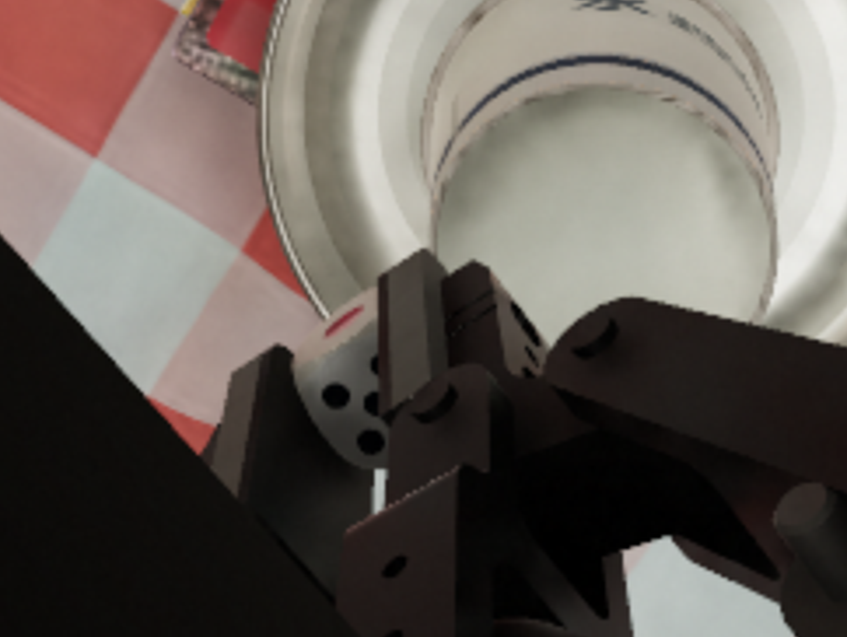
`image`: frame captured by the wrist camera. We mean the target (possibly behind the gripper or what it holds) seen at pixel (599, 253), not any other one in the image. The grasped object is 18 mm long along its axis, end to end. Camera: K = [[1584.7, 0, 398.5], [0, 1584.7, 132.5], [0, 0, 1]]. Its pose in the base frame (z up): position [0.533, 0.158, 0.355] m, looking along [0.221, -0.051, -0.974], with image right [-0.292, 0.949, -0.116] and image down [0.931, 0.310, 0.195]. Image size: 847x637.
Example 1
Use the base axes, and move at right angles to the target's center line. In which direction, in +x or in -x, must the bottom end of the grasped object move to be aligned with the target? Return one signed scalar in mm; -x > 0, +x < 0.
13.6
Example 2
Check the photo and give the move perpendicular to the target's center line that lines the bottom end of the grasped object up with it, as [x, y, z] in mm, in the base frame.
[-13.6, 25.3, 0.0]
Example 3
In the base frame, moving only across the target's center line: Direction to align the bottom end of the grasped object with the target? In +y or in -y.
+y
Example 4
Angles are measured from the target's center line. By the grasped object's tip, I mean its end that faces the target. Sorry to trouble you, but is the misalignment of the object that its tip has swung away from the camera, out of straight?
No
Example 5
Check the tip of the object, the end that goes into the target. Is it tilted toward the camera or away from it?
Toward the camera
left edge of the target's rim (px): (434, 223)
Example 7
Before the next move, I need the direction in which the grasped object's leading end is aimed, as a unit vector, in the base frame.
[-0.05, -0.05, -1.00]
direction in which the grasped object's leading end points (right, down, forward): [0.08, -0.26, 0.96]
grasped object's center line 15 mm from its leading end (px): (379, 395)
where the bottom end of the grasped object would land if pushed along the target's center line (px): (413, 282)
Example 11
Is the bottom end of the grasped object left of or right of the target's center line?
left
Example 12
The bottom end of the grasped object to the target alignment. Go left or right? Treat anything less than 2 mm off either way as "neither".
right
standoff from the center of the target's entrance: 30.9 mm
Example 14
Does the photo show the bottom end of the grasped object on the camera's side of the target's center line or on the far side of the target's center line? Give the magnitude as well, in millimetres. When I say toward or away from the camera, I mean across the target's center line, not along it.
far side, 9.9 mm
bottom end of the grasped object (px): (389, 348)
